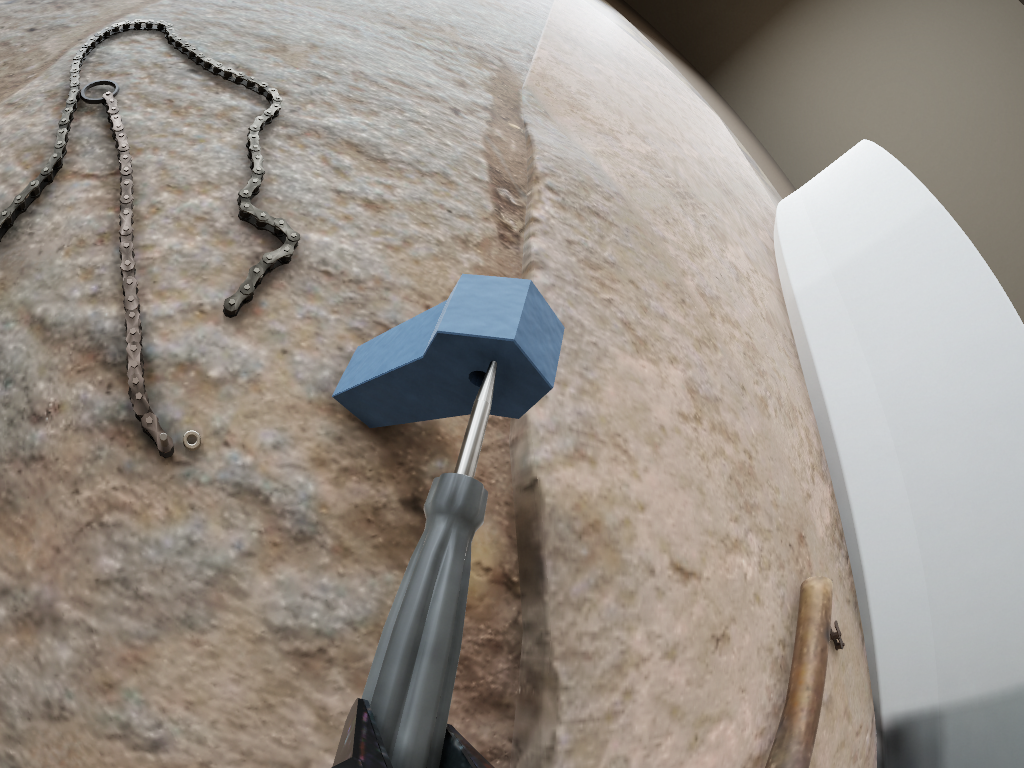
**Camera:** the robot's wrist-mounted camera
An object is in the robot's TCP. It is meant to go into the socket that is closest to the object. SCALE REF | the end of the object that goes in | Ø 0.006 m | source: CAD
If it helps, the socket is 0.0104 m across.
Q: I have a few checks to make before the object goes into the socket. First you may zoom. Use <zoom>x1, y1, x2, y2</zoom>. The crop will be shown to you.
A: <zoom>420, 300, 580, 460</zoom>
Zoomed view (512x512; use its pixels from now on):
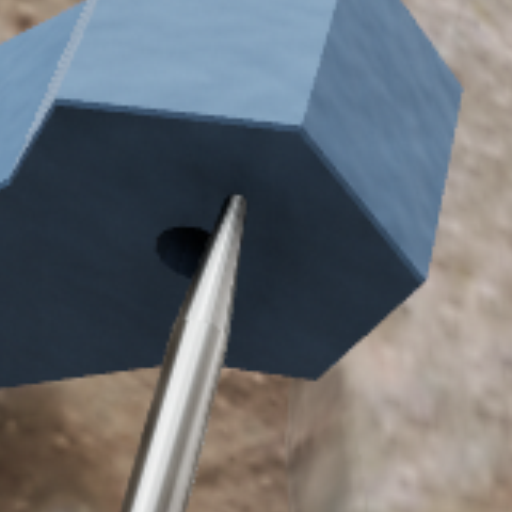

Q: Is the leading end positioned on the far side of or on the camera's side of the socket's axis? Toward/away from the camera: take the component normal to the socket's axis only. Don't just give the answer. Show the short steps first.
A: Leading end at [236, 200], socket at [196, 254]
Gap along the axis ≈ 1.4 mm
Pushed straight in, it lands at [239, 191]
Its miss has a component of 72.8 px towards the camera
Scale that way ≈ 5.23 px/mm
Offset = 72.8 / 5.23 = 13.9 mm
=> Camera's side

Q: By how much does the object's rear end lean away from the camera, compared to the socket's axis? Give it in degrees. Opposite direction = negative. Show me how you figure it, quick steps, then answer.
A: Leading end at [236, 200]
30 mm back along its center line: [181, 407]
If it were straight, that would be at [169, 423]
The difference has a component of 16.8 px towards the camera
At about 5.0 px/mm, that's 16.8 / 5.0 = 3.4 mm
Its rear end leans asin(3.4 / 30) = 7° that way, so its leading end points away from the camera
=> -7

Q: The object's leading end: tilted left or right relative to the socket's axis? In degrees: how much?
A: Left, 1 deg
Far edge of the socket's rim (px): [189, 278]
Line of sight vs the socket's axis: 54 deg
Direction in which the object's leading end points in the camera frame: [0.16, -0.71, 0.68]
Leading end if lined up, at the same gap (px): [193, 263]
